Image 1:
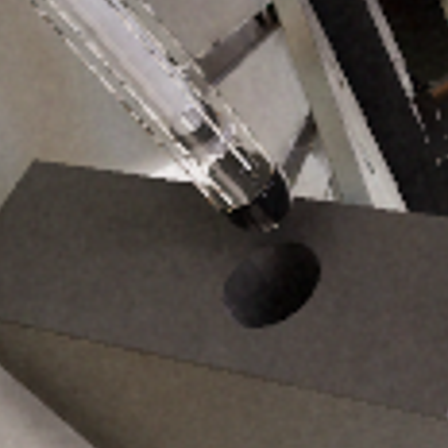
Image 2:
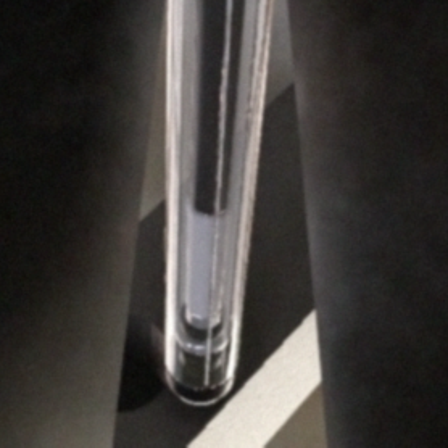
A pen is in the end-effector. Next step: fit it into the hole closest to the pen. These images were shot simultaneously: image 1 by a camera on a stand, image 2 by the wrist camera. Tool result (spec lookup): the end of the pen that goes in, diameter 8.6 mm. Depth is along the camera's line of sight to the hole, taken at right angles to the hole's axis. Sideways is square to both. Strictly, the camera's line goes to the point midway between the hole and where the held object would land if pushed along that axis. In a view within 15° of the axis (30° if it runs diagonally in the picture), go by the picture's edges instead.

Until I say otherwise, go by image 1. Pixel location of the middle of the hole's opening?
(270,284)
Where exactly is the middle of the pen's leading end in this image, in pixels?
(266,209)
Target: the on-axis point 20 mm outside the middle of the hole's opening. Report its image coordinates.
(174,154)
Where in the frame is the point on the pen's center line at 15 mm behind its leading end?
(187,116)
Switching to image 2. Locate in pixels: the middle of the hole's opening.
(119,361)
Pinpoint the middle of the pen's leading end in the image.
(200,376)
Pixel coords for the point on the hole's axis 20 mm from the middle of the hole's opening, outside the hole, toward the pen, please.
(117,286)
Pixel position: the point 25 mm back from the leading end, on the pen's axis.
(206,261)
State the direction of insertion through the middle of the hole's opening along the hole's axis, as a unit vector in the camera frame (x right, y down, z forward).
[-0.06, 0.65, 0.75]
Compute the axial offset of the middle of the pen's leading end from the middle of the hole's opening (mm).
1.8
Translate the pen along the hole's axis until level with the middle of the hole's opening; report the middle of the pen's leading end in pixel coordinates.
(199,382)
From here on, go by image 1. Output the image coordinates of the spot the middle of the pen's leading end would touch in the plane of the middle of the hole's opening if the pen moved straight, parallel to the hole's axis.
(274,219)
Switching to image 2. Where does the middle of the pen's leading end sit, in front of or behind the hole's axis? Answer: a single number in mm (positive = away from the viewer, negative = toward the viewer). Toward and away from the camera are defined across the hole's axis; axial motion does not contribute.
-2.5
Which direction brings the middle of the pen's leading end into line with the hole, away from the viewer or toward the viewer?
away
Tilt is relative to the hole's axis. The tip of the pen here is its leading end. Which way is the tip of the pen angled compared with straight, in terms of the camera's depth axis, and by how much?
Toward the camera, 5°
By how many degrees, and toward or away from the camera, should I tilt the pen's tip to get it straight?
5 degrees, away from the camera.
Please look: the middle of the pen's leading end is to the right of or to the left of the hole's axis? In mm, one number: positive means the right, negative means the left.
9.8
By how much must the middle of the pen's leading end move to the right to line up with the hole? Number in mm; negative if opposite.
-9.8
